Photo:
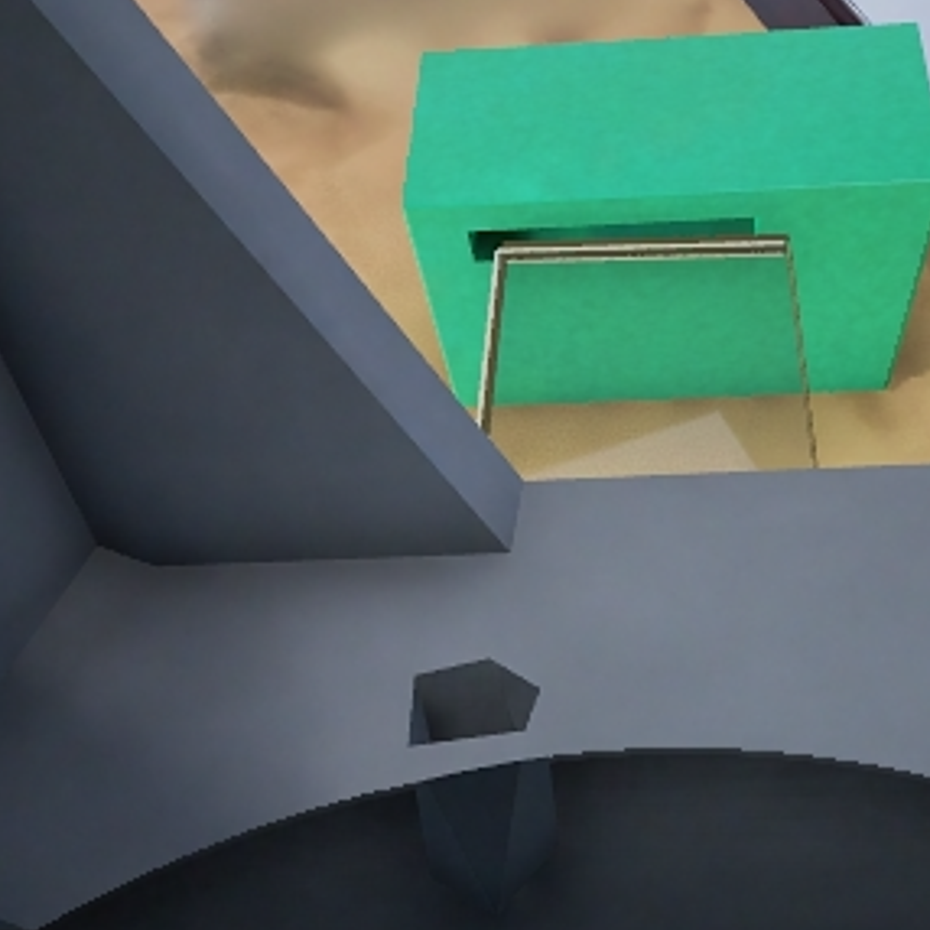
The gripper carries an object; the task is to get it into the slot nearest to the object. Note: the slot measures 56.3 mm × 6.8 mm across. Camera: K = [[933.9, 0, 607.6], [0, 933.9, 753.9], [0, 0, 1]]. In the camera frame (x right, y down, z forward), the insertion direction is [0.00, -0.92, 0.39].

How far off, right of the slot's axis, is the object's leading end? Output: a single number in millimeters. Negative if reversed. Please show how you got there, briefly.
Leading end at (643, 241), slot at (613, 240)
Gap along the axis ≈ 16.9 mm
Pushed straight in, it lands at (642, 175)
Its miss has a component of 29.4 px right
Scale that way ≈ 5.28 px/mm
Offset = 29.4 / 5.28 = 5.6 mm
So: +5.6

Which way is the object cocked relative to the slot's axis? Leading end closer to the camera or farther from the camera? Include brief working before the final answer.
If it were straight, the object would be seen about 38° from end-on
It's seen about 35° from end-on
Its tail end leans 38 - 35 = 3° closer to the camera, so its leading end points farther from the camera
So: Farther

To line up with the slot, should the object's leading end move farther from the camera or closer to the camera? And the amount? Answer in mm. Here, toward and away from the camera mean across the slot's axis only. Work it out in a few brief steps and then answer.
Leading end at (643, 241), slot at (613, 240)
Gap along the axis ≈ 16.9 mm
Pushed straight in, it lands at (642, 175)
Its miss has a component of 63.7 px closer to the camera
Scale that way ≈ 4.9 px/mm
Offset = 63.7 / 4.9 = 13.0 mm
So: 13.0 mm farther
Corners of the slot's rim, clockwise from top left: (467, 231), (759, 216), (756, 248), (474, 262)
